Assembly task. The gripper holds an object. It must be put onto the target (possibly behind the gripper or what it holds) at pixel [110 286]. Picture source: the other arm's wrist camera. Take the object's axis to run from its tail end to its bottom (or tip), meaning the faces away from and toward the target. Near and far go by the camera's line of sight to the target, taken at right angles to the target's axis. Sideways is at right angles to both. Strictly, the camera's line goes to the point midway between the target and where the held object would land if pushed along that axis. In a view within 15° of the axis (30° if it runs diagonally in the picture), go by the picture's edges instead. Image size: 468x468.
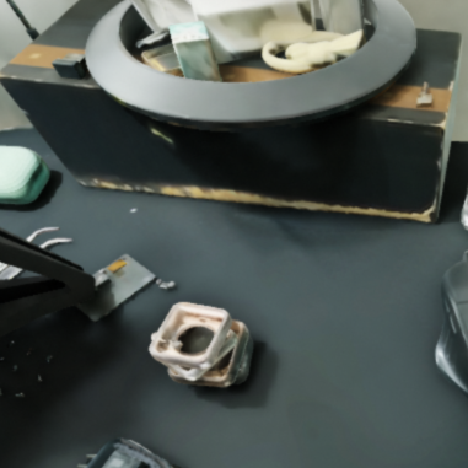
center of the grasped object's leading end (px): x=89, y=289
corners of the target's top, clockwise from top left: x=63, y=296, x=125, y=252, x=156, y=276, x=94, y=322
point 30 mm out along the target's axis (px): x=73, y=248
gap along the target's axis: 2.0 mm
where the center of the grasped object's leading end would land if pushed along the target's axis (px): x=91, y=291
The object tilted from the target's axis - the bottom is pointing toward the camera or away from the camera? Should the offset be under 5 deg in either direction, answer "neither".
neither
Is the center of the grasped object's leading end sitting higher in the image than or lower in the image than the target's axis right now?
lower
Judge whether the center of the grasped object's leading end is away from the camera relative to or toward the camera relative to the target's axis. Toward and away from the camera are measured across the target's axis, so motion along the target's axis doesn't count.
away
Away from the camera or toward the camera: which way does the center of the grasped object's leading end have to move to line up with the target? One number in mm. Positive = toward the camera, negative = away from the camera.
5.3
